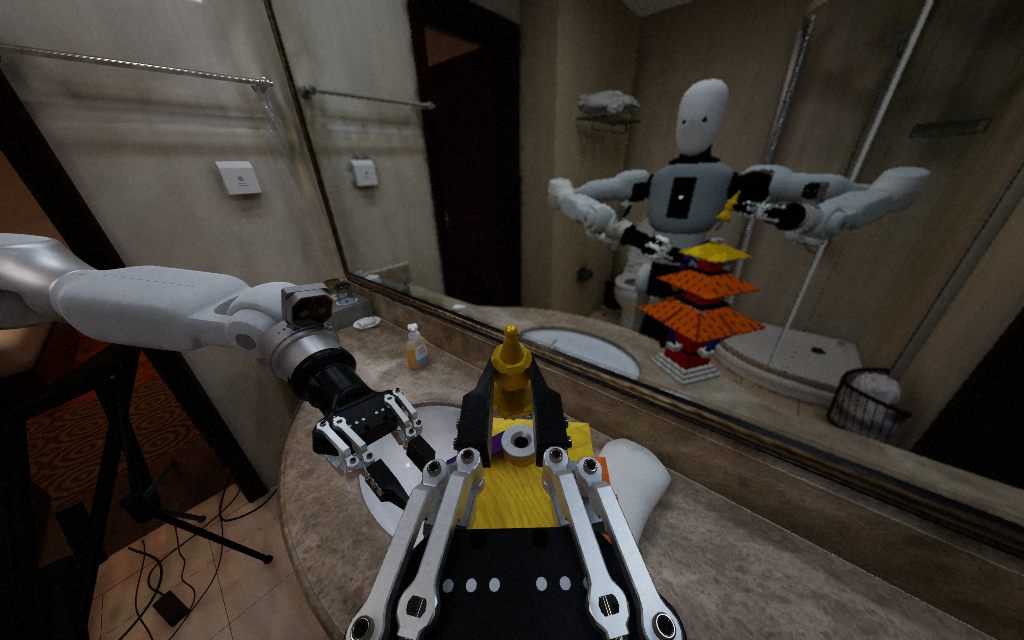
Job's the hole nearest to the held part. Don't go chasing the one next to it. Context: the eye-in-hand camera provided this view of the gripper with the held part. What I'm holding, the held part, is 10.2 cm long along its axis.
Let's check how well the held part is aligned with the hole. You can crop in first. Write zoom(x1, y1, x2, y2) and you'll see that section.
zoom(470, 380, 570, 480)
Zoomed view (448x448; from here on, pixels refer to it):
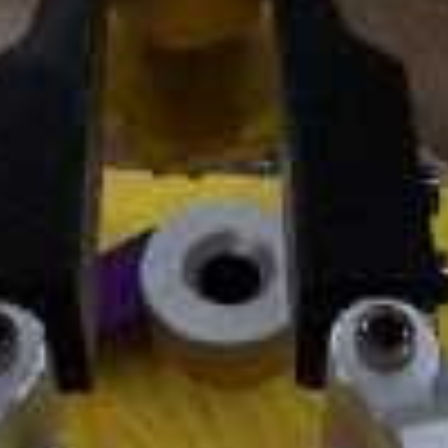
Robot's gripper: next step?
Tilt the held part's back end 20° further from the camera, pivoting on its bottom. Shift the held part 5.2 mm to the right and 6.4 mm nearer to the camera. Then slide it straight in.
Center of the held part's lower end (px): [193, 171]
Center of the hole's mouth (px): [229, 267]
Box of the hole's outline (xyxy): [185, 233, 272, 303]
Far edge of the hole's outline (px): [227, 232]
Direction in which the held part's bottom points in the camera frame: [0.01, 0.68, 0.73]
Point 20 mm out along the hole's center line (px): [225, 178]
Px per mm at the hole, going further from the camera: 4.8
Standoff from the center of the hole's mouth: 15.5 mm
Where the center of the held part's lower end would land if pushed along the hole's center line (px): [196, 238]
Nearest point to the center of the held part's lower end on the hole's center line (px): [226, 199]
